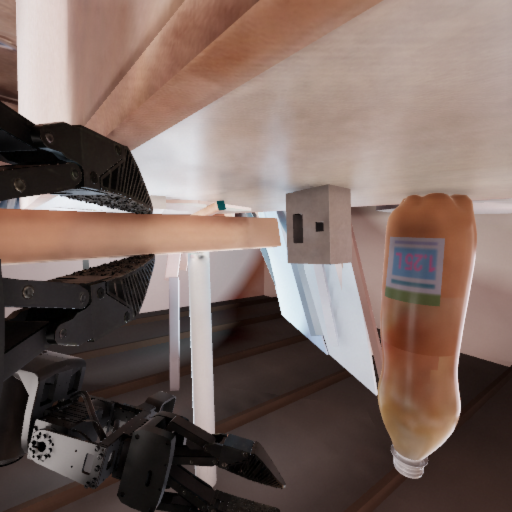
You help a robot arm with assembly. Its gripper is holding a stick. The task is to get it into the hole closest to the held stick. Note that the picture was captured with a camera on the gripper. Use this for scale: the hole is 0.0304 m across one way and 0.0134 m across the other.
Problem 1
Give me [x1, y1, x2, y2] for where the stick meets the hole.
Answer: [150, 170, 320, 340]
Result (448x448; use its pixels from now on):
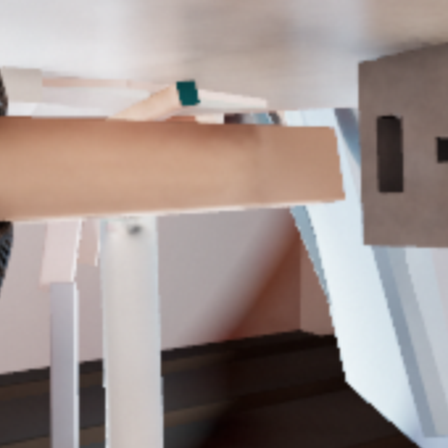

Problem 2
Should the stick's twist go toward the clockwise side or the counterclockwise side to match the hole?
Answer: clockwise

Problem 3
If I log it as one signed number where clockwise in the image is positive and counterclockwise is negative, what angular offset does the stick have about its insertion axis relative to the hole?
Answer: -7.4°

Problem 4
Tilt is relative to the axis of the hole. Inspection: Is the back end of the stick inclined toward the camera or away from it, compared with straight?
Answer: The back end is inclined 4.7° toward the camera.

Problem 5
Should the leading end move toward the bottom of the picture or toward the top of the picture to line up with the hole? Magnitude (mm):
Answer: Up, 4.6 mm

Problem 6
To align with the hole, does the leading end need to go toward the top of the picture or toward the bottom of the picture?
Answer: Up

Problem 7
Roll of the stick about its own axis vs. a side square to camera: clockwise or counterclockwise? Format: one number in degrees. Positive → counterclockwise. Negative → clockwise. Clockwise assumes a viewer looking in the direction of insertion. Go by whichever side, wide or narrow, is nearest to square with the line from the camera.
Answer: 10.0

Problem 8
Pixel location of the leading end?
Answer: [330, 165]

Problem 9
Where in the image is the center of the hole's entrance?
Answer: [389, 154]

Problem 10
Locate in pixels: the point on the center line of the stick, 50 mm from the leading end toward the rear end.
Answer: [226, 167]

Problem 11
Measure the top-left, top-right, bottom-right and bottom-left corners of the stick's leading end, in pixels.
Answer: [315, 132], [335, 126], [345, 200], [325, 204]

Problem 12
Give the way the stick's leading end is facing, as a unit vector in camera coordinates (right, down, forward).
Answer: [0.71, -0.07, 0.70]

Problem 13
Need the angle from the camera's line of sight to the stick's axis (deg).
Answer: 41.6°

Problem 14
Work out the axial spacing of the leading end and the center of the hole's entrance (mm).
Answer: 32.5 mm

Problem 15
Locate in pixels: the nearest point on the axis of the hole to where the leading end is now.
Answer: [329, 152]

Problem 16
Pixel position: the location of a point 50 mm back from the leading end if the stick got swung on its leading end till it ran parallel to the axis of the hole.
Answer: [218, 164]

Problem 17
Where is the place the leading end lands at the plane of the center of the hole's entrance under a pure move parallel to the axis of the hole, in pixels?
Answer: [390, 166]
